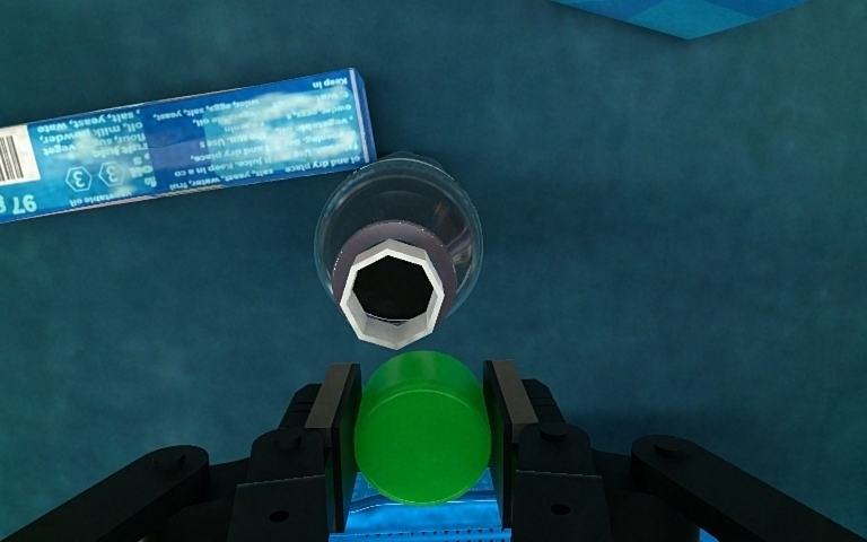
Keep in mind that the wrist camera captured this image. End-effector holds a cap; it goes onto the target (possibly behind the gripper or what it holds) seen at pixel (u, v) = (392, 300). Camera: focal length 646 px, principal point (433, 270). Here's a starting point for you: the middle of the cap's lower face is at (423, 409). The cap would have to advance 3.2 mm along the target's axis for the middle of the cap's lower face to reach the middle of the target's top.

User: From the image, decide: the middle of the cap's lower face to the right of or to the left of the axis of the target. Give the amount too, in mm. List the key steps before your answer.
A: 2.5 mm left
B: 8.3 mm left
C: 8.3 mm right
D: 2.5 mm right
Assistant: Leading end at (423, 409), target at (392, 300)
Gap along the axis ≈ 3.2 mm
Pushed straight on, it lands at (423, 403)
Its miss has a component of 33.7 px right
Scale that way ≈ 4.05 px/mm
Offset = 33.7 / 4.05 = 8.3 mm
Answer: C

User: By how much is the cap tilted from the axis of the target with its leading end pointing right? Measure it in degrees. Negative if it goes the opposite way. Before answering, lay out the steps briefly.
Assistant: Leading end at (423, 409)
10 mm back along its center line: (422, 428)
If it were straight, that would be at (423, 426)
The difference has a component of 0.9 px left
At about 4.33 px/mm, that's 0.9 / 4.33 = 0.2 mm
Its tail end leans asin(0.2 / 10) = 1° that way, so its leading end points right
Answer: +1

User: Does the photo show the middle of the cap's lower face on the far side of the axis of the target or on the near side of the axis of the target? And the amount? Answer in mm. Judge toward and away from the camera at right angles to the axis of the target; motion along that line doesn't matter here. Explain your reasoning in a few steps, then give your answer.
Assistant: Leading end at (423, 409), target at (392, 300)
Gap along the axis ≈ 3.2 mm
Pushed straight on, it lands at (423, 403)
Its miss has a component of 102.9 px to the far side
Scale that way ≈ 3.87 px/mm
Offset = 102.9 / 3.87 = 26.6 mm
Answer: 26.6 mm to the far side

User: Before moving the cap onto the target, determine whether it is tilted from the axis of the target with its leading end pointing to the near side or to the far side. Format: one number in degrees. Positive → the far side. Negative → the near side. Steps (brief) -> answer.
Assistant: Leading end at (423, 409)
10 mm back along its center line: (422, 428)
If it were straight, that would be at (423, 426)
The difference has a component of 1.7 px to the far side
At about 4.04 px/mm, that's 1.7 / 4.04 = 0.4 mm
Its tail end leans asin(0.4 / 10) = 2° that way, so its leading end points to the near side
Answer: -2

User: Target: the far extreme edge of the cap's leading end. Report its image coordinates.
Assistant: (421, 465)

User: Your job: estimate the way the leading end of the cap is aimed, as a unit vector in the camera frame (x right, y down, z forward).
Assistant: [-0.01, -0.24, 0.97]

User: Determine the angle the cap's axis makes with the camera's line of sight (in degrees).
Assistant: 26

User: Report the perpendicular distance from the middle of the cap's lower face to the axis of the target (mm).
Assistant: 27.8
